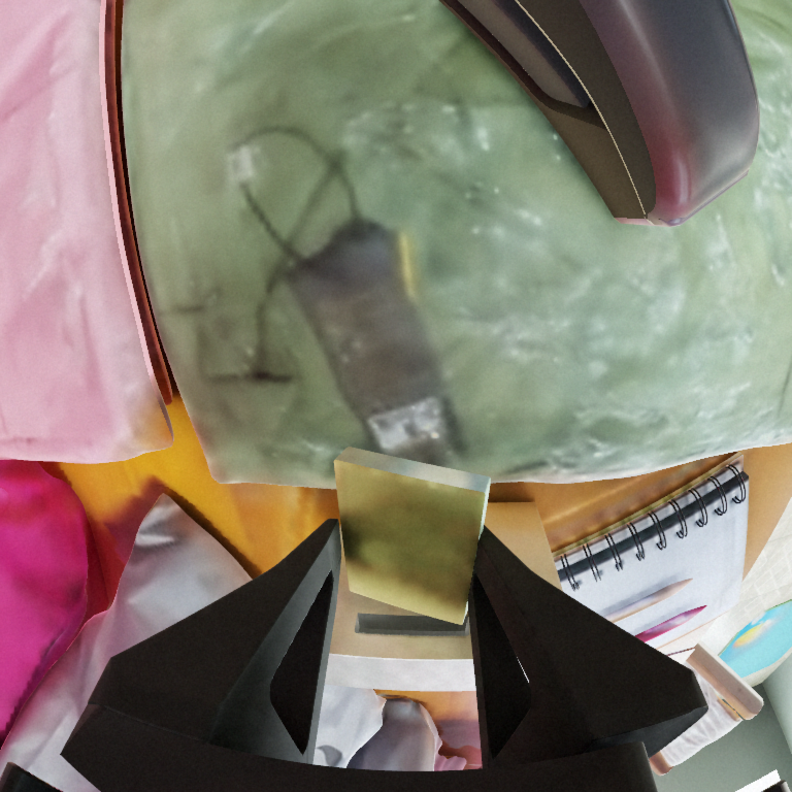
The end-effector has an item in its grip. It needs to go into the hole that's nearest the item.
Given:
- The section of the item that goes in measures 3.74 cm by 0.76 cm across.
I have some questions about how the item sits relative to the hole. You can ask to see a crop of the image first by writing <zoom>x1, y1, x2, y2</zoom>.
<zoom>230, 440, 530, 740</zoom>
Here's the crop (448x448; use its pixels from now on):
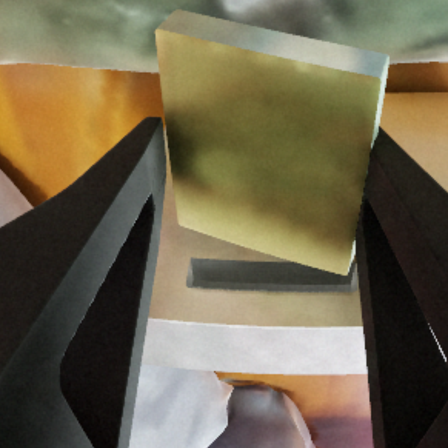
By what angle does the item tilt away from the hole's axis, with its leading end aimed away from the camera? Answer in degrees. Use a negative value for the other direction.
-1
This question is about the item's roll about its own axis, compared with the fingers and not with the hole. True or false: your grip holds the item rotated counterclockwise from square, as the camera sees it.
False
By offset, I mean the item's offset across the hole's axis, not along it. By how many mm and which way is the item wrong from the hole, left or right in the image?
2 mm left
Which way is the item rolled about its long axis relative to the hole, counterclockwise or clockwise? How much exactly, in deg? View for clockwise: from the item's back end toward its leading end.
19° clockwise
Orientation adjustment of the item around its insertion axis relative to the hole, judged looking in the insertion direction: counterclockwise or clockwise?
counterclockwise
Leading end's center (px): (265, 240)
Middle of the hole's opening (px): (271, 276)
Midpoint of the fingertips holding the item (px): (260, 144)
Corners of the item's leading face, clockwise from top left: (192, 203), (356, 250), (346, 278), (177, 226)
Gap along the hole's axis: 16 mm
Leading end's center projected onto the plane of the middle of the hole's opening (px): (264, 279)
